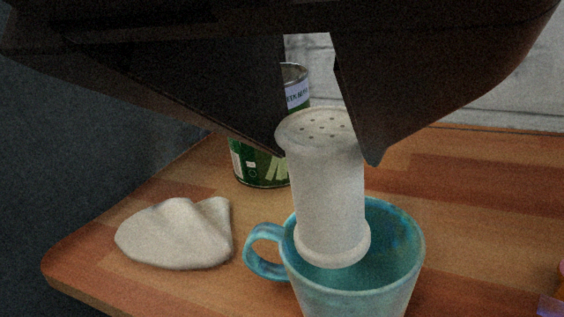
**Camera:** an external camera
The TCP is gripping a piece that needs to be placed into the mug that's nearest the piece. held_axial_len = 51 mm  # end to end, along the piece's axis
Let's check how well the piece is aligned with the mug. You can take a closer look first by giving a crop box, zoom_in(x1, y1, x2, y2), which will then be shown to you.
zoom_in(200, 37, 480, 317)
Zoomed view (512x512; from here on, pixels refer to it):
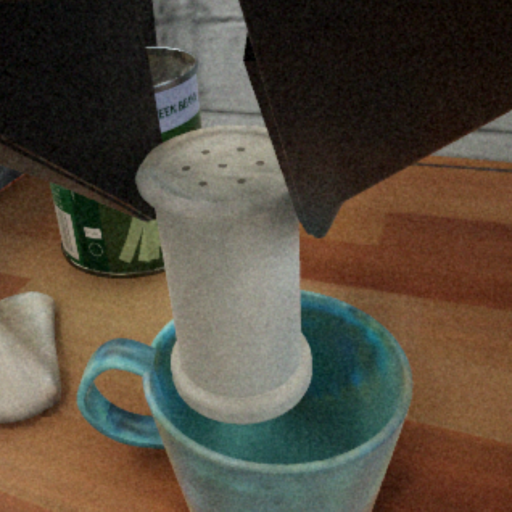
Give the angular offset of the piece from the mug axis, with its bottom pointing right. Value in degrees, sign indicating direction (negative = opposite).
1
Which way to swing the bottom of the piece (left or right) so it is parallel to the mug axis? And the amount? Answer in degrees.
left, 1 degree
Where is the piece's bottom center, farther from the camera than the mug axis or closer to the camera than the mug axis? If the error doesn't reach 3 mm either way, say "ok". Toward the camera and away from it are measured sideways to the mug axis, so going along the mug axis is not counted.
closer
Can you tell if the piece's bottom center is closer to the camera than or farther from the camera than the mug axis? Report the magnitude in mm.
closer, 6.5 mm
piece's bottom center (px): (241, 369)
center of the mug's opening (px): (271, 362)
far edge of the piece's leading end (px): (240, 321)
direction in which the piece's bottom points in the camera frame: [0.14, 0.82, 0.55]
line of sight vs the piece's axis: 42 degrees
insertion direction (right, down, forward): [0.12, 0.87, 0.48]
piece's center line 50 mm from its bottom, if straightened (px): (227, 155)
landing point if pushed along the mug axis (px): (241, 382)
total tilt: 5 degrees
